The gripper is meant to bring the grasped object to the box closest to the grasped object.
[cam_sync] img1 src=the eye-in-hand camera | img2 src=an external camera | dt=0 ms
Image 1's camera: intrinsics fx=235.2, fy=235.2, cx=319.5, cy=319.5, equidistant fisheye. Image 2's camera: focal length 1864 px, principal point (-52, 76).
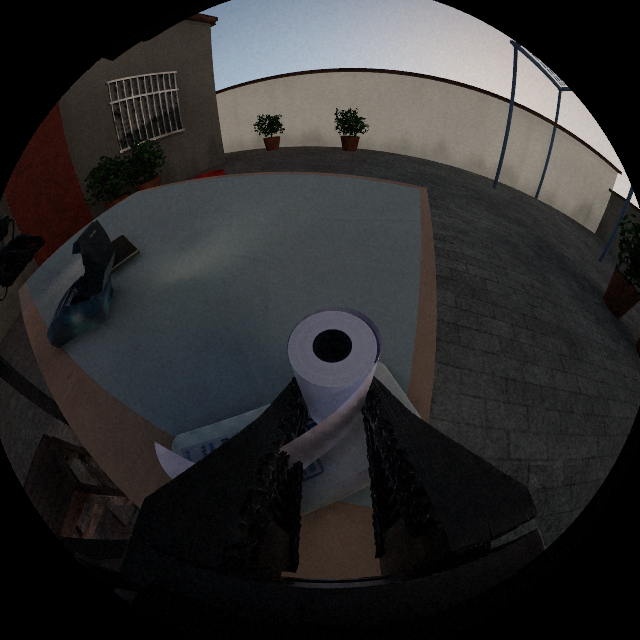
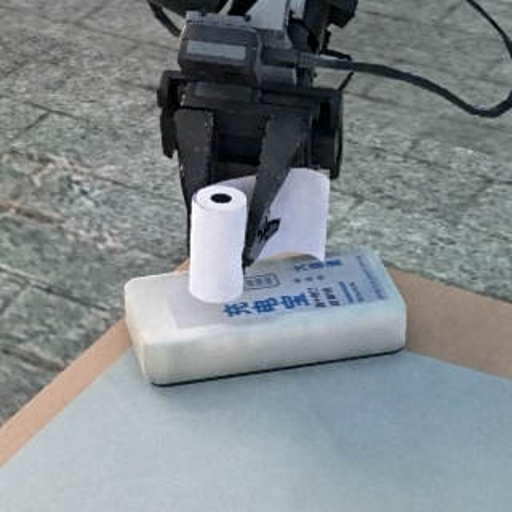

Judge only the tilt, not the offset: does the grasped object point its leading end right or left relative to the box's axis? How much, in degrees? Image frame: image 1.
3° right

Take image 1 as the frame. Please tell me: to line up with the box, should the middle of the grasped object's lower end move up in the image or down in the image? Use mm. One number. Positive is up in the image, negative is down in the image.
-3.1

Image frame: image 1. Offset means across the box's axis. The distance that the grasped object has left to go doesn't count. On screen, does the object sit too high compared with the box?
Yes

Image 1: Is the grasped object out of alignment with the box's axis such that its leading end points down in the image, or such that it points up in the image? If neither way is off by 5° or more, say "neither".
neither

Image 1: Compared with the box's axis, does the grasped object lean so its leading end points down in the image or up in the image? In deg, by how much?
3° up

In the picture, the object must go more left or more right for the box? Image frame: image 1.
More left

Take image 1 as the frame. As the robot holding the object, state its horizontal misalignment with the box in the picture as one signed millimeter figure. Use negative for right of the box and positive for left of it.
-4.8 mm

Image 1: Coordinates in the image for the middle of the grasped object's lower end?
(302, 441)

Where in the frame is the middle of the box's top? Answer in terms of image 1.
(295, 452)

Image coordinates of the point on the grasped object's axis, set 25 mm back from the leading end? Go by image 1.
(293, 431)

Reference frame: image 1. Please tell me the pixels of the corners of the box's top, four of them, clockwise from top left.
(169, 436), (379, 356), (436, 440), (196, 540)

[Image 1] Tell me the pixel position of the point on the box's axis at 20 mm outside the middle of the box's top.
(290, 445)

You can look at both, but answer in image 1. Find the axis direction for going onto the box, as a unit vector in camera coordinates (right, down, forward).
[0.02, 0.66, 0.75]

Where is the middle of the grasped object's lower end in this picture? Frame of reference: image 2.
(252, 274)

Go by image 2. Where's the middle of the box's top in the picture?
(262, 292)

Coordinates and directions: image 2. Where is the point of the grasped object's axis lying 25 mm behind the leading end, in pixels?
(254, 234)

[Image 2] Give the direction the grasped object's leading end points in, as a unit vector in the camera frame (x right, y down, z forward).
[0.03, 0.90, 0.44]

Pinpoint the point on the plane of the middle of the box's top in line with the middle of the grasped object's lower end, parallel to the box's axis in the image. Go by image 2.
(252, 294)

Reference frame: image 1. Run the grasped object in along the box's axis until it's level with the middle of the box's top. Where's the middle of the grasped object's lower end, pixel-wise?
(304, 446)

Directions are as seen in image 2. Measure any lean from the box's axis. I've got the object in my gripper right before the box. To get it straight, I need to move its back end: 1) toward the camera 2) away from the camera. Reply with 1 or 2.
1

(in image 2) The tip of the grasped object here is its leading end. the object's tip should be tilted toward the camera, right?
no
